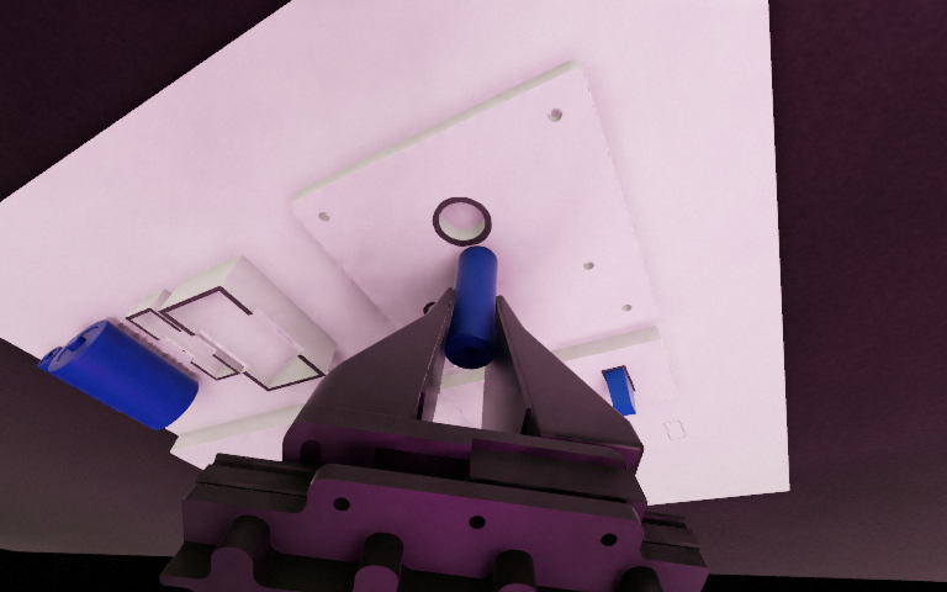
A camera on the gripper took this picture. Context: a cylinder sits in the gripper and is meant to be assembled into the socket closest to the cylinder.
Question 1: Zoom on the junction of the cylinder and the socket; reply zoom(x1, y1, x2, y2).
zoom(350, 160, 580, 390)
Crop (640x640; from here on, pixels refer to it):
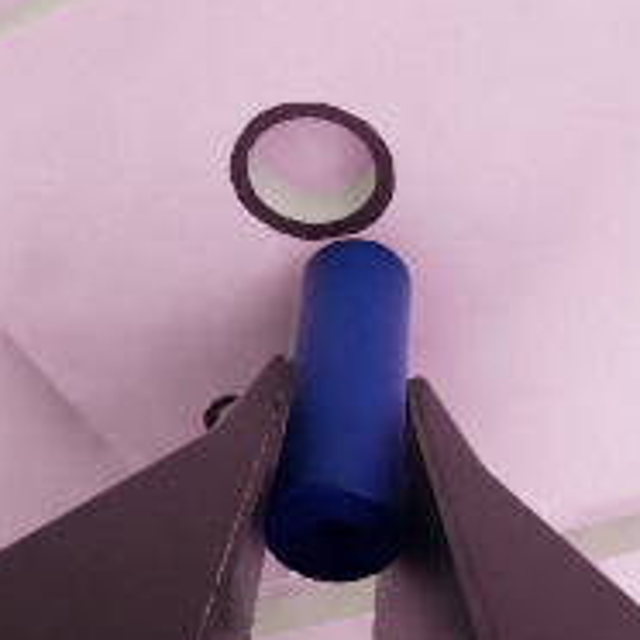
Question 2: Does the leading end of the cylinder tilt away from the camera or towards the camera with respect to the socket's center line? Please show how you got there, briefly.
If it were straight, the cylinder would be seen about 40° from end-on
It's seen about 34° from end-on
Its back end leans 40 - 34 = 6° towards the camera, so its leading end points away from the camera
Answer: away
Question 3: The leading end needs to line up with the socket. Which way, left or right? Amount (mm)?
left, 7.9 mm
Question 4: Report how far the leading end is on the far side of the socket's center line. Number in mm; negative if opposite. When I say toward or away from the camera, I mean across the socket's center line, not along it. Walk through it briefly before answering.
Leading end at [356, 283], socket at [311, 174]
Gap along the axis ≈ 1.7 mm
Pushed straight in, it lands at [357, 275]
Its miss has a component of 95.2 px away from the camera
Scale that way ≈ 5.84 px/mm
Offset = 95.2 / 5.84 = 16.3 mm
Answer: 16.3
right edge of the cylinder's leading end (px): [411, 290]
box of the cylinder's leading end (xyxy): [301, 236, 411, 328]
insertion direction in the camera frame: [0.07, -0.70, 0.71]
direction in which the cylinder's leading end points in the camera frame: [0.06, -0.62, 0.78]
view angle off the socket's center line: 36°
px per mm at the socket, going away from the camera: 6.3
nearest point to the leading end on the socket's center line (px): [310, 181]
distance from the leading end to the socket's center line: 18.1 mm
